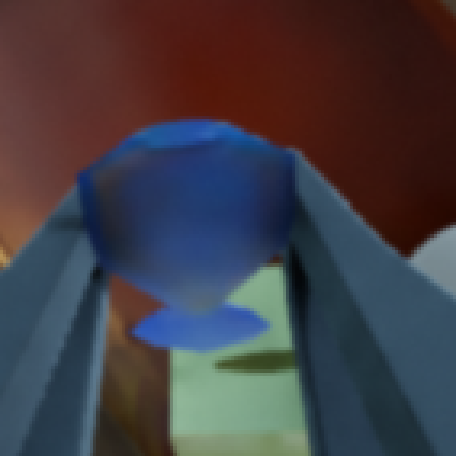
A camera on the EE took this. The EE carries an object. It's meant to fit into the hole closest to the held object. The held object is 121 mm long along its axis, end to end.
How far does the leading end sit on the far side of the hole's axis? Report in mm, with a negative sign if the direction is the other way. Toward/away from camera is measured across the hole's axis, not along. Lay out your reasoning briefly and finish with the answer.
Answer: Leading end at (203, 345), hole at (271, 361)
Gap along the axis ≈ 28.5 mm
Pushed straight in, it lands at (209, 381)
Its miss has a component of 18.4 px closer to the camera
Scale that way ≈ 3.95 px/mm
Offset = 18.4 / 3.95 = 4.7 mm
Final answer: -4.7
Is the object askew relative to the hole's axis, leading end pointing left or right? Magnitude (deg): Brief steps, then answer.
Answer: Leading end at (203, 345)
50 mm back along its center line: (199, 300)
If it were straight, that would be at (190, 258)
The difference has a component of 8.8 px right
At about 4.83 px/mm, that's 8.8 / 4.83 = 1.8 mm
Its back end leans asin(1.8 / 50) = 2° that way, so its leading end points left
Final answer: 2° left
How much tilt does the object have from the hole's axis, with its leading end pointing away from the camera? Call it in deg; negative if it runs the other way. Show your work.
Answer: If it were straight, the object would be seen about 18° from end-on
It's seen about 9° from end-on
Its back end leans 18 - 9 = 9° closer to the camera, so its leading end points farther from the camera
Final answer: 9
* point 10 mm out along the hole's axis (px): (271, 349)
